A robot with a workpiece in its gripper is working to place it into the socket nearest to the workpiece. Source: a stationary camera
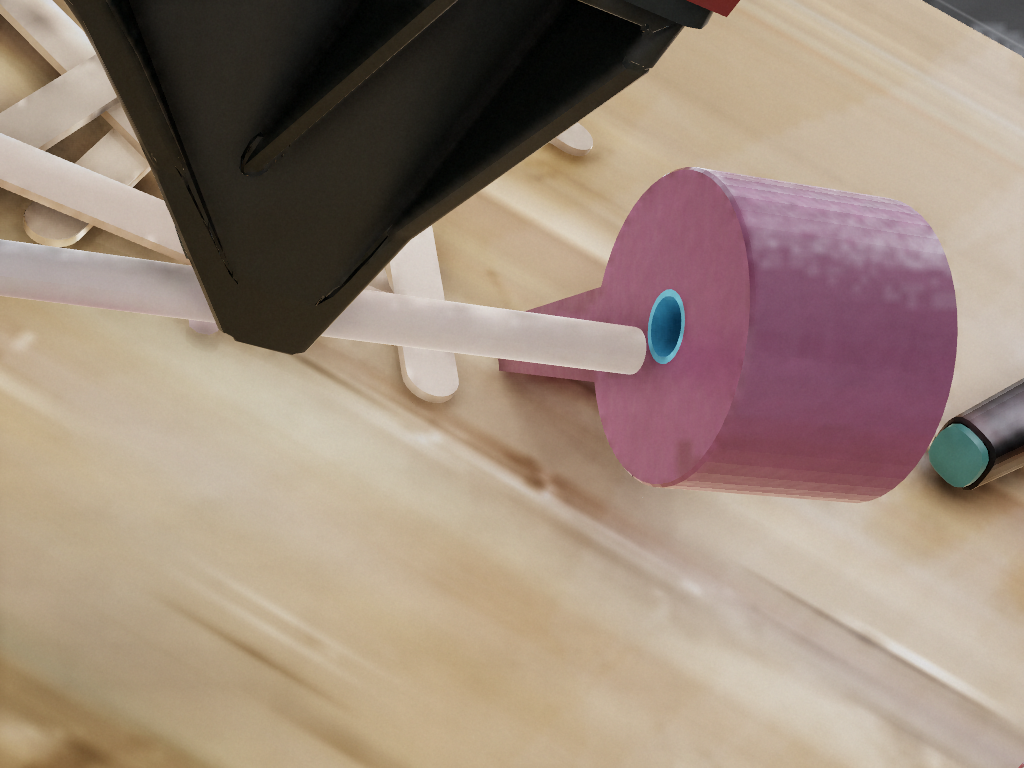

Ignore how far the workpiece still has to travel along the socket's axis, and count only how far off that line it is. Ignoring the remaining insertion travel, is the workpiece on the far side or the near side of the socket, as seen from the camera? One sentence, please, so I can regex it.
It is on the far side.
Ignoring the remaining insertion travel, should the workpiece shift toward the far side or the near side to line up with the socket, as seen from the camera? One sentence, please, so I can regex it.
It should shift toward the near side.
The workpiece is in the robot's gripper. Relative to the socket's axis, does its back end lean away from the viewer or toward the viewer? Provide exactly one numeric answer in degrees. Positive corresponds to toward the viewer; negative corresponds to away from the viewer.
2
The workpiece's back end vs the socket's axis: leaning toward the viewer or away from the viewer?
toward
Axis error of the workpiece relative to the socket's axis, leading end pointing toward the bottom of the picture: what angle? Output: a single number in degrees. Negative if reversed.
1
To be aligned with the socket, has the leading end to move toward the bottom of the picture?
no
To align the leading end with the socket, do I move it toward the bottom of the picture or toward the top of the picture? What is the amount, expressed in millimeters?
4.1 mm up
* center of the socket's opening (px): [665, 326]
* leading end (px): [635, 351]
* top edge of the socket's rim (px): [669, 295]
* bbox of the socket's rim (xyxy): [650, 295, 681, 357]
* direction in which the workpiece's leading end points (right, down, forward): [0.89, 0.11, 0.44]
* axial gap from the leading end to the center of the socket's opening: 2.9 mm
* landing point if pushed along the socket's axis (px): [652, 353]
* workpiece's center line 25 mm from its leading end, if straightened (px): [478, 333]
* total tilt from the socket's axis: 2 deg
